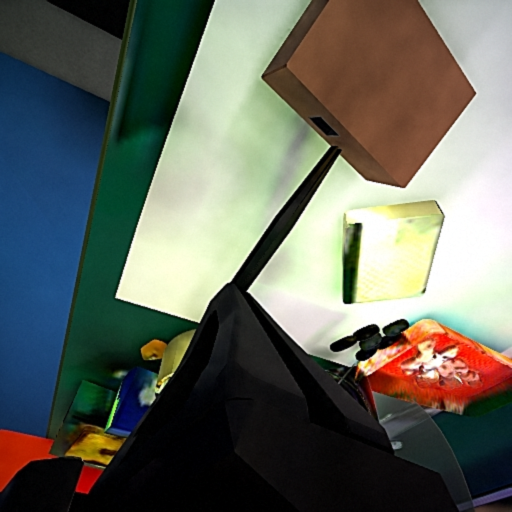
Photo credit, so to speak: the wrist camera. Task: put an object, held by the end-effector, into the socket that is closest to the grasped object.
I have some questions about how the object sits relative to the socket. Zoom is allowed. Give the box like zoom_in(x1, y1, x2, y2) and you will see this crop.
zoom_in(240, 80, 380, 220)
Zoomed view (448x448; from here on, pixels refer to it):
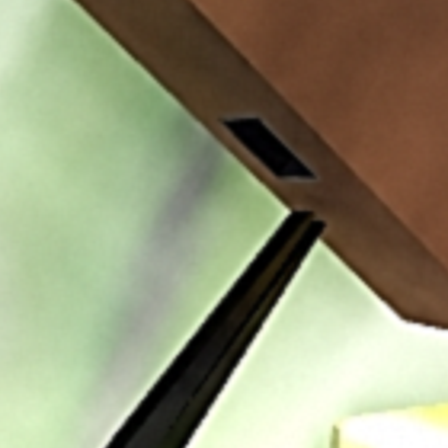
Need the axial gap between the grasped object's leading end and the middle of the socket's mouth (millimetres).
1.6 mm
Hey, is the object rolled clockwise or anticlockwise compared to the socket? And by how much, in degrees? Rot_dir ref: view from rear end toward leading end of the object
Unclear from this view: somewhere between 19° clockwise and 12° anticlockwise. I'd look again from closer, or from another side.
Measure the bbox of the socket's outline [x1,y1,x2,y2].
[221, 117, 316, 177]
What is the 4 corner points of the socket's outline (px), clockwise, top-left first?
(221, 121), (257, 117), (316, 177), (278, 177)
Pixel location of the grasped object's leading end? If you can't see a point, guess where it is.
(309, 216)
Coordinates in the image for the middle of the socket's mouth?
(268, 149)
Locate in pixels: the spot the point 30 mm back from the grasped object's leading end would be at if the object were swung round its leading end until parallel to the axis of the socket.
(170, 410)
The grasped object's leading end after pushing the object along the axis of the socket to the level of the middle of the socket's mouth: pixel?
(317, 205)
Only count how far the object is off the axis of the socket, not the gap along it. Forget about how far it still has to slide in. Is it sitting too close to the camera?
No
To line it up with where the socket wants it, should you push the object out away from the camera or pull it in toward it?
Pull in
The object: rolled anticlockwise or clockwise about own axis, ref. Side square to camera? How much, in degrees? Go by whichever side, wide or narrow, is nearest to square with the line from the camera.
Hard to tell from this view: somewhere between 37° clockwise and 7° clockwise. A closer look or another angle would help.
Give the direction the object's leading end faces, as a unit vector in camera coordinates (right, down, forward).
[0.57, -0.81, -0.12]
